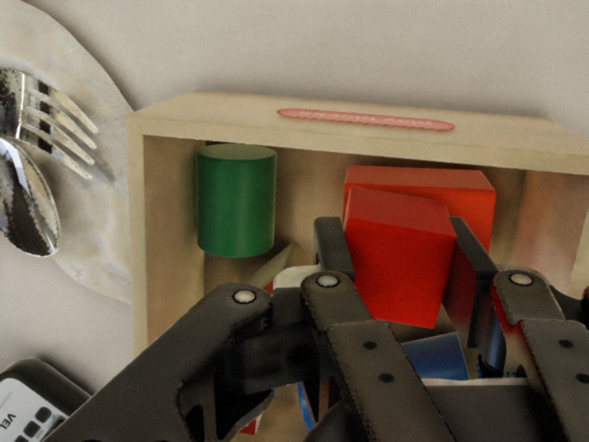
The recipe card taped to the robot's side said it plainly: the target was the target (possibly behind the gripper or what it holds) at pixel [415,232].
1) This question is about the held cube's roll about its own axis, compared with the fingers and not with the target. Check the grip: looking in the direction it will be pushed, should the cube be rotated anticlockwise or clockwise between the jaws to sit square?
It should be rotated anticlockwise between the jaws.
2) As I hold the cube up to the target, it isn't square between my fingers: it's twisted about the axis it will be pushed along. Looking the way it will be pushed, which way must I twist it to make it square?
Counterclockwise
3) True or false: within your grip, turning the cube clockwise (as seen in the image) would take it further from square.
True
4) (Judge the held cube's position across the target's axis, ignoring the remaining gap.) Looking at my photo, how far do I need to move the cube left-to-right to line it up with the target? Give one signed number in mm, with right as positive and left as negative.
+8.6 mm
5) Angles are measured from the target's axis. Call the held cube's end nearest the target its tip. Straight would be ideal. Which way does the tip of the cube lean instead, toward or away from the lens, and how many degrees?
Toward the lens, 3°
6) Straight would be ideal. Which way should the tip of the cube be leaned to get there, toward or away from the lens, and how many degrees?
Away from the lens, 3°
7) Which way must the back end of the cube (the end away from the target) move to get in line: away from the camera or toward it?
Toward it
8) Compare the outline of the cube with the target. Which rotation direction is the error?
Clockwise
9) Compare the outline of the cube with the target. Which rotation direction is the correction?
Counterclockwise
